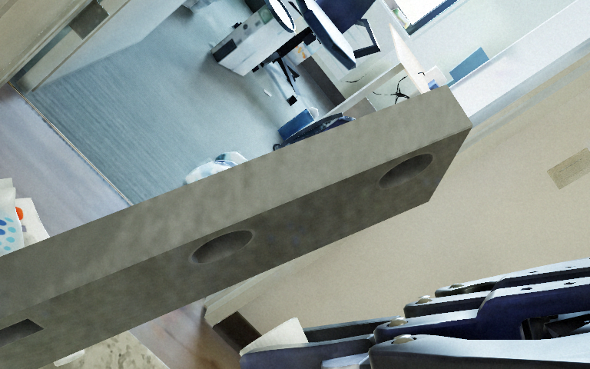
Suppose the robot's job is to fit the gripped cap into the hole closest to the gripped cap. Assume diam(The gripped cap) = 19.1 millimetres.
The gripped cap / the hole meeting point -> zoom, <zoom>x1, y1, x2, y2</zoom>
<zoom>120, 179, 310, 369</zoom>
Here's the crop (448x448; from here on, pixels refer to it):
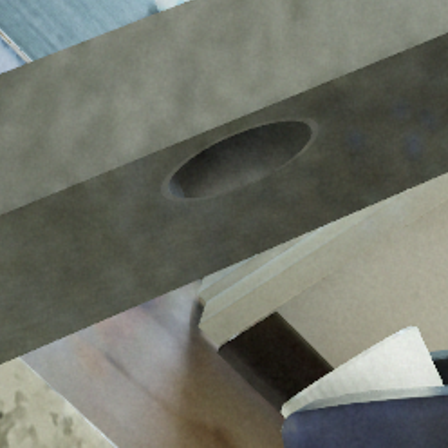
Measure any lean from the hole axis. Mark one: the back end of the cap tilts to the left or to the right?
right
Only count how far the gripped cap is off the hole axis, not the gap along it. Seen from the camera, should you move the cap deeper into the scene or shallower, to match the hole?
Deeper
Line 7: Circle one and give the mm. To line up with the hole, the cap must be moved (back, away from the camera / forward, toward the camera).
Back, away from the camera, 1.6 mm
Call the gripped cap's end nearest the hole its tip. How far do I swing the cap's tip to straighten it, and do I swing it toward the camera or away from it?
8°, away from the camera
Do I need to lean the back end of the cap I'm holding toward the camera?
Yes.
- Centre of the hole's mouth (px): (241, 160)
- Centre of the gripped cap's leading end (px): (347, 365)
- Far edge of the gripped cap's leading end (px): (347, 369)
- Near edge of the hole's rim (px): (230, 136)
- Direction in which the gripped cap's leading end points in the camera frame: [-0.52, -0.83, 0.22]
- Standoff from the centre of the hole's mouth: 29.9 mm
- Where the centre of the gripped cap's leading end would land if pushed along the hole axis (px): (254, 150)
